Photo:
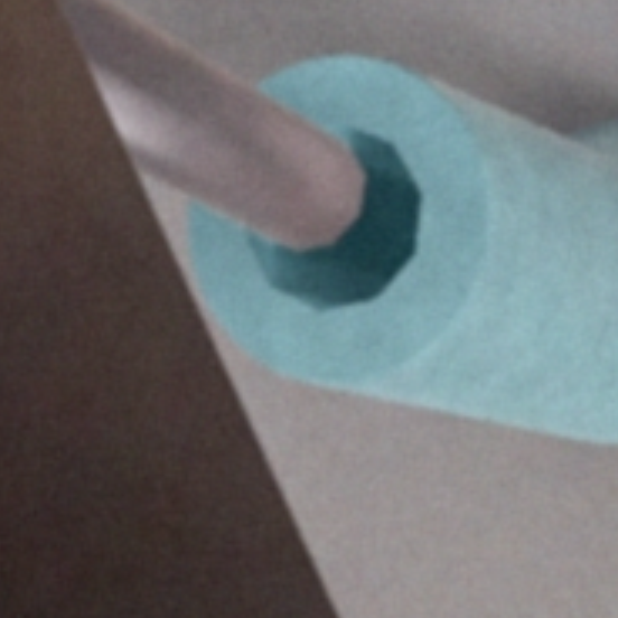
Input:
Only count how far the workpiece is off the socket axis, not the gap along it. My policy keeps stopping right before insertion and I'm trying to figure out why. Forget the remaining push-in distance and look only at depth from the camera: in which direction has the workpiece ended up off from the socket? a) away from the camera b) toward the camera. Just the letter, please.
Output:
b

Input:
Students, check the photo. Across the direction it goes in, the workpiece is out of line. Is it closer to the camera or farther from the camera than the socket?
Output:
Closer

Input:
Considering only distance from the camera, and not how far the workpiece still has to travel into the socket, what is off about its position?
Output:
It is too close to the camera

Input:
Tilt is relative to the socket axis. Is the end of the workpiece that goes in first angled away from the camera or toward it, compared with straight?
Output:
away

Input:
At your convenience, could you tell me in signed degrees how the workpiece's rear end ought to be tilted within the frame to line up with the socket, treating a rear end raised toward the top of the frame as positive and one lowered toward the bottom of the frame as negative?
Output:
-5°

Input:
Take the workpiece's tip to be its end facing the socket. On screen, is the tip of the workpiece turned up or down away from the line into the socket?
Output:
down

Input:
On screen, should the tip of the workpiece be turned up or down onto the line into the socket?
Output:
up
